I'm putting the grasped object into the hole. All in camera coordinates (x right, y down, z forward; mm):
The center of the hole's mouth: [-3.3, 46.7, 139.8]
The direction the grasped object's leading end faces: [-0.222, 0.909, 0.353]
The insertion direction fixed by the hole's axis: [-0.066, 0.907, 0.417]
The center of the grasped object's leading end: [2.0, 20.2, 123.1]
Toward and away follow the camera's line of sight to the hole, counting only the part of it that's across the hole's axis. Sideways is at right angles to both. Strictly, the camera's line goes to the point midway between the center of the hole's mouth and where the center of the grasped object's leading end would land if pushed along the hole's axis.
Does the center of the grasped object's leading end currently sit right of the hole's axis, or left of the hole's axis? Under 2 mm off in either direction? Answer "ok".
Right

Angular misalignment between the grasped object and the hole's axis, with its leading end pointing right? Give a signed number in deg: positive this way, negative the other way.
-9

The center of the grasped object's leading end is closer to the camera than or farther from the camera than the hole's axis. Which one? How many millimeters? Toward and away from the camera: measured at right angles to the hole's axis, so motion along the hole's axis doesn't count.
4 mm closer

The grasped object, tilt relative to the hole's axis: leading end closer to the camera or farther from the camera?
Closer
